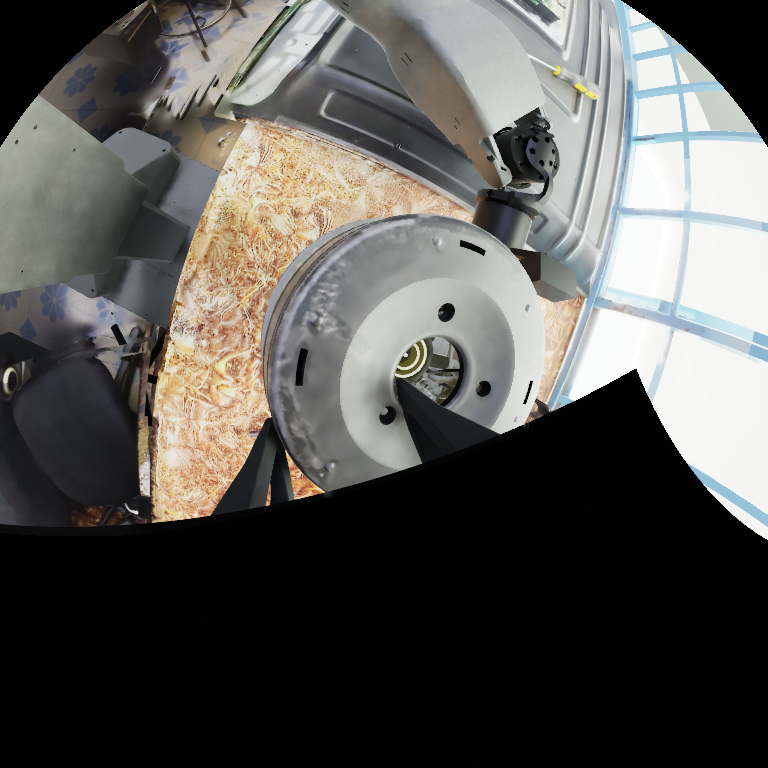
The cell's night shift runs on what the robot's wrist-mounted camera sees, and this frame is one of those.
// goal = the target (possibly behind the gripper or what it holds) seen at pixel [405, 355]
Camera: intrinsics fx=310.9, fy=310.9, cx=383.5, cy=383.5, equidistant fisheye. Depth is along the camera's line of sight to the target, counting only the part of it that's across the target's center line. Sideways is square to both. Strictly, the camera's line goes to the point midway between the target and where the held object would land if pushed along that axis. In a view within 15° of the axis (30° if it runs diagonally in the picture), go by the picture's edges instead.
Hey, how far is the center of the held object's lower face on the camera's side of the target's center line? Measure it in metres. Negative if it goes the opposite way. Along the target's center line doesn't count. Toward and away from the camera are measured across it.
-0.0043
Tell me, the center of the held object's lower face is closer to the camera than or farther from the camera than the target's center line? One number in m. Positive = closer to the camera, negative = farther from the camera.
-0.0043
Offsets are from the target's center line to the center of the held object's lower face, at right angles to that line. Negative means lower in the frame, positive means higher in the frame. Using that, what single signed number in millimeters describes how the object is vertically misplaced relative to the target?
-3.0 mm
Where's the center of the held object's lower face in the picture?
[411, 365]
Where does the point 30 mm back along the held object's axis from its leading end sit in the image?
[440, 382]
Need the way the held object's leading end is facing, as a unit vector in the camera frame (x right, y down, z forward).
[-0.37, -0.32, 0.88]
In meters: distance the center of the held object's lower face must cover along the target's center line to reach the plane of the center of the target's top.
0.0038 m
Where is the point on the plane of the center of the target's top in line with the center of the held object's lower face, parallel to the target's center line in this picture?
[408, 363]
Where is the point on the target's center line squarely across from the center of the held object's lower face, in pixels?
[408, 356]
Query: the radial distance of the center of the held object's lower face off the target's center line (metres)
0.0052 m
